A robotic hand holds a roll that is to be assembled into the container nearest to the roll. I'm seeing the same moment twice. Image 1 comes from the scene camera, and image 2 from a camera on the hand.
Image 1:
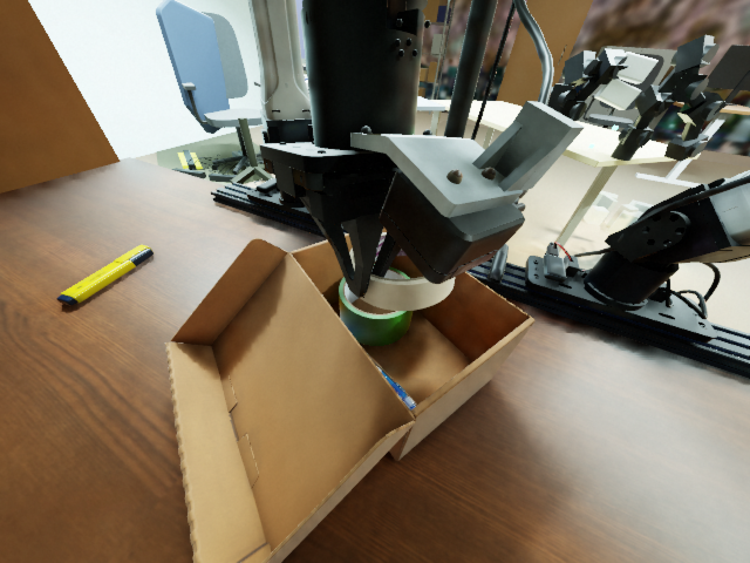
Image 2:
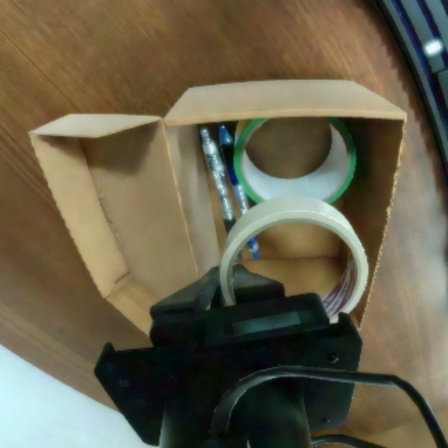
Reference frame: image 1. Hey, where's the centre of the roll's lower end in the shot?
(401, 277)
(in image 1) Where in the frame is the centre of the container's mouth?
(398, 283)
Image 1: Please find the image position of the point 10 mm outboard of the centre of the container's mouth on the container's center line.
(399, 275)
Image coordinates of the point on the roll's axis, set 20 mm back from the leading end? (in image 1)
(401, 257)
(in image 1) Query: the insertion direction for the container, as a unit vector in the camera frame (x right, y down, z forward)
[-0.06, 0.73, 0.68]
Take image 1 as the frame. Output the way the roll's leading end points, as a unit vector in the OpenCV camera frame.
[0.06, 0.82, 0.58]
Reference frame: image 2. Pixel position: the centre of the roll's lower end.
(291, 260)
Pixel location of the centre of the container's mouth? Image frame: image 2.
(289, 249)
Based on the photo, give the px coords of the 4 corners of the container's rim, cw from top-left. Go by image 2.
(164, 128), (402, 118), (359, 326), (214, 334)
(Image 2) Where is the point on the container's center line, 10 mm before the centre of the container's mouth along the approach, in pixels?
(291, 259)
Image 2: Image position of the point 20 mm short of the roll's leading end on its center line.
(294, 277)
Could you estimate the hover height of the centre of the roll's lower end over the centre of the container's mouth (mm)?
8.9 mm
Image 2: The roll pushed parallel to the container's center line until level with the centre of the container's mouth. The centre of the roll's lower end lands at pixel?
(290, 251)
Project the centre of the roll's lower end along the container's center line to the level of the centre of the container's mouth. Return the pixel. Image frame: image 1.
(400, 284)
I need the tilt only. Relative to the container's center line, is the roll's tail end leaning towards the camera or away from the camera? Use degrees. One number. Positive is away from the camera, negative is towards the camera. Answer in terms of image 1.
6
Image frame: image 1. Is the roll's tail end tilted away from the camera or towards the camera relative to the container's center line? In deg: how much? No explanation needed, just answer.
Away, 6°
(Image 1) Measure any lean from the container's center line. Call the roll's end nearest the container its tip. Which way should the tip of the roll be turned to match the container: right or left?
Left
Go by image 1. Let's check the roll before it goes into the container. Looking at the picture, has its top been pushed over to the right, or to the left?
Left
